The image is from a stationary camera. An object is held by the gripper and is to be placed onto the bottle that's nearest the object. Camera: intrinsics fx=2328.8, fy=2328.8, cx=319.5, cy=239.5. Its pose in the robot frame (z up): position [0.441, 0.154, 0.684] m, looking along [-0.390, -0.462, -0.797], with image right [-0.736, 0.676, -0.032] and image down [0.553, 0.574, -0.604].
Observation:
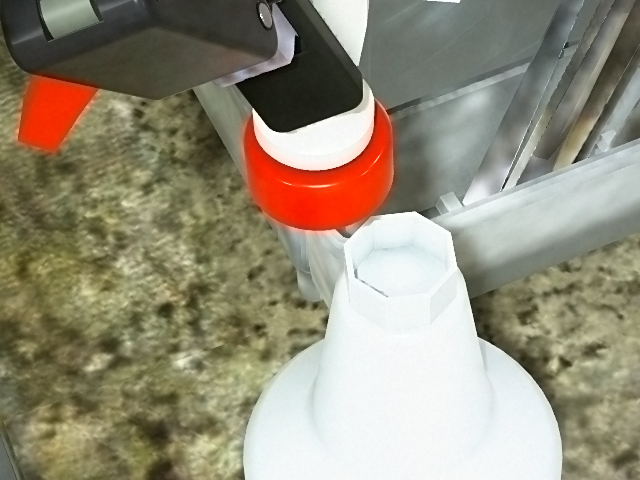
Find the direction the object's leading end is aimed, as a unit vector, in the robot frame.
[-0.01, 0.00, -1.00]
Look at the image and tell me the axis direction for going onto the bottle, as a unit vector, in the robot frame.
[0.00, 0.00, -1.00]
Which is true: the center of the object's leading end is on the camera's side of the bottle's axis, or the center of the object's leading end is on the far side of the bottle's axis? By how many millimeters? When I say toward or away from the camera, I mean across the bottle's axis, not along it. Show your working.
Leading end at (320, 172), bottle at (400, 256)
Gap along the axis ≈ 33.1 mm
Pushed straight on, it lands at (324, 260)
Its miss has a component of 1.9 px towards the camera
Scale that way ≈ 3.4 px/mm
Offset = 1.9 / 3.4 = 0.6 mm
=> 0.6 mm to the camera's side
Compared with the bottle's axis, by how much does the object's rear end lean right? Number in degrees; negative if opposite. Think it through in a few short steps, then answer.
Leading end at (320, 172)
10 mm back along its center line: (318, 144)
If it were straight, that would be at (318, 144)
The difference has a component of 0.5 px left
At about 4.52 px/mm, that's 0.5 / 4.52 = 0.1 mm
Its rear end leans asin(0.1 / 10) = 1° that way, so its leading end points right
=> -1
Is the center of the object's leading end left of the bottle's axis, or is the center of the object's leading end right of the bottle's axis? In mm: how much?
17.8 mm left
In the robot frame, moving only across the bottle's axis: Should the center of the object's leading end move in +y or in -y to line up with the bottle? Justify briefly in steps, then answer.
Move right ≈ 17.8 mm, along [-0.74, 0.67, 0.00]
Move away from the camera ≈ 0.6 mm, along [-0.67, -0.74, 0.00]
y: 17.8 × 0.67 + 0.6 × -0.74 = 11.5 mm
=> +y
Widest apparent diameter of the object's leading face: 147 px
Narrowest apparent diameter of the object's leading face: 114 px
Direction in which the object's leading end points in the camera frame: [0.04, 0.60, 0.80]
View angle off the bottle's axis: 37 degrees
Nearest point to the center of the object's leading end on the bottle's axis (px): (399, 168)
